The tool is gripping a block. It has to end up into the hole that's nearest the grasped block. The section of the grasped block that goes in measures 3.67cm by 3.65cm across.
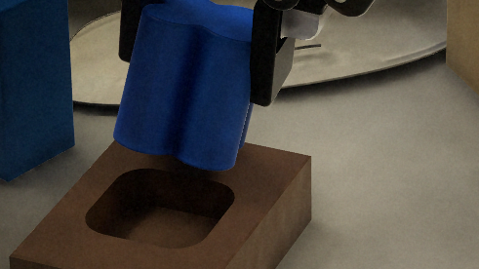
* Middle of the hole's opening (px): [160, 207]
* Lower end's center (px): [179, 141]
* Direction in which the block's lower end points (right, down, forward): [-0.22, 0.92, 0.31]
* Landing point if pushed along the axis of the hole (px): [180, 173]
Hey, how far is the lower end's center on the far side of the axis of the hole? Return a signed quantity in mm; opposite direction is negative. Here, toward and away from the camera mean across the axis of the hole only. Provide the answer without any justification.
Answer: 18
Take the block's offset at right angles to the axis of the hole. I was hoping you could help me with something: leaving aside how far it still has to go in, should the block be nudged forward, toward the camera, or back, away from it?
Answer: forward
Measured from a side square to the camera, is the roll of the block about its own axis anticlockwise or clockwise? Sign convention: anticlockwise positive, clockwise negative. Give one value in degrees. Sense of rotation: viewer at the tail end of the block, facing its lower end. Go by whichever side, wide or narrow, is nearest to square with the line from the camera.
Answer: -6
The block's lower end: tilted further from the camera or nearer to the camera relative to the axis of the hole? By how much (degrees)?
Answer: Nearer, 11°
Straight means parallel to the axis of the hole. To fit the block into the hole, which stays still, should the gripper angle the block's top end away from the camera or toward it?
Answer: Angle the top end 11 degrees toward the camera.
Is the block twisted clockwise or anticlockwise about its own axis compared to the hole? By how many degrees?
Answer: Anticlockwise, 13°
